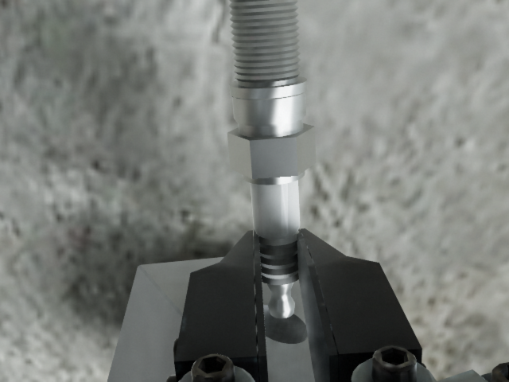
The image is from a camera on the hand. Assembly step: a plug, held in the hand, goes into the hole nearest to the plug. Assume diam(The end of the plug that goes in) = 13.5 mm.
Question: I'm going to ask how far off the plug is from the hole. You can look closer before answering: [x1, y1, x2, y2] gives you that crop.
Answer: [160, 82, 460, 382]
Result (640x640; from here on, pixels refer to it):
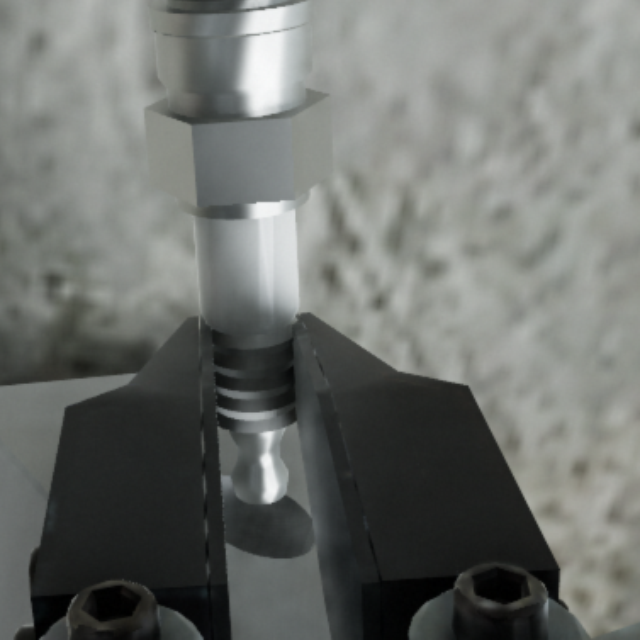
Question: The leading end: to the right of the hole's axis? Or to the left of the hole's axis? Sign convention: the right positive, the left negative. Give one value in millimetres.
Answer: -0.3
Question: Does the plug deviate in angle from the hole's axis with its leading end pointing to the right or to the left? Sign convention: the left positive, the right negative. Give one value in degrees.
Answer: -20.7
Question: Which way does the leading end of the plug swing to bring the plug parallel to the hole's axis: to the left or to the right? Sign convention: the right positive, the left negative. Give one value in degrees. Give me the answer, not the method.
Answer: -20.7
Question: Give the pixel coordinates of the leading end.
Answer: (260, 490)
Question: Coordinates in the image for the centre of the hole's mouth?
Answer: (254, 515)
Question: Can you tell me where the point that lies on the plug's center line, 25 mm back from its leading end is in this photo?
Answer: (248, 280)
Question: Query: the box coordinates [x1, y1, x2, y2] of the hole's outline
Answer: [189, 475, 317, 558]
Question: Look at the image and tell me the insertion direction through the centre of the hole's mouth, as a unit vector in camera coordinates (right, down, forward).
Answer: [-0.29, 0.90, 0.33]
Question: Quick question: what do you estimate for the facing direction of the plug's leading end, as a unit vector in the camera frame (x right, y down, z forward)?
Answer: [0.07, 0.94, 0.33]
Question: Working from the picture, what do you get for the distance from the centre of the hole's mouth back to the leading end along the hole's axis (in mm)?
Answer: 3.6
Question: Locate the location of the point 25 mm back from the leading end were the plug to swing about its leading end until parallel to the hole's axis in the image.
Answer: (335, 291)
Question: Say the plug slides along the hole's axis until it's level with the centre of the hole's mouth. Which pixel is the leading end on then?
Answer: (250, 517)
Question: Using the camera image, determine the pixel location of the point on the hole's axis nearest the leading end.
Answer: (264, 488)
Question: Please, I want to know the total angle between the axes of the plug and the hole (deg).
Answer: 21.1
